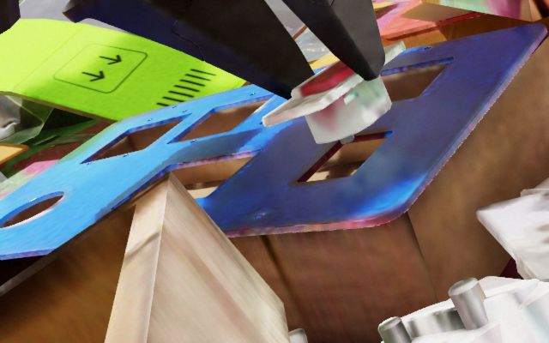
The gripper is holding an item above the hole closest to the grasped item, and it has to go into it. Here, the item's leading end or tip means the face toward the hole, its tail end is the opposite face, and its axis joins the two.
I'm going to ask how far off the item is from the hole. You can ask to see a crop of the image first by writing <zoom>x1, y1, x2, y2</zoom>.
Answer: <zoom>290, 0, 520, 230</zoom>
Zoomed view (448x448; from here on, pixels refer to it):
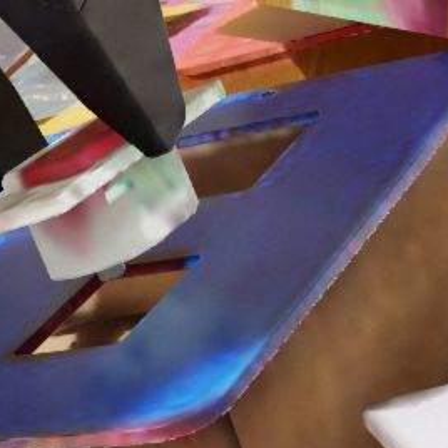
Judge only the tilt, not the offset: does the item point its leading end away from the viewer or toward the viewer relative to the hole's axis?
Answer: Toward
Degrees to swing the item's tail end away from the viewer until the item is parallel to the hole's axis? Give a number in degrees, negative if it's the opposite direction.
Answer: -6
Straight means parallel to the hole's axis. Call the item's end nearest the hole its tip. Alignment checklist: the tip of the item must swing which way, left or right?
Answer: left
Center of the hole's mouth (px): (110, 304)
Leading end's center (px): (134, 259)
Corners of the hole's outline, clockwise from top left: (10, 357), (102, 270), (205, 254), (118, 343)
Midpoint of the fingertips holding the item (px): (92, 171)
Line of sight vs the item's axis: 79°
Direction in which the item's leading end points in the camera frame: [0.41, 0.89, 0.19]
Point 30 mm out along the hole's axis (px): (48, 132)
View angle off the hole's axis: 72°
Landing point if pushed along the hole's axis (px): (145, 291)
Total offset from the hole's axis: 6.1 mm
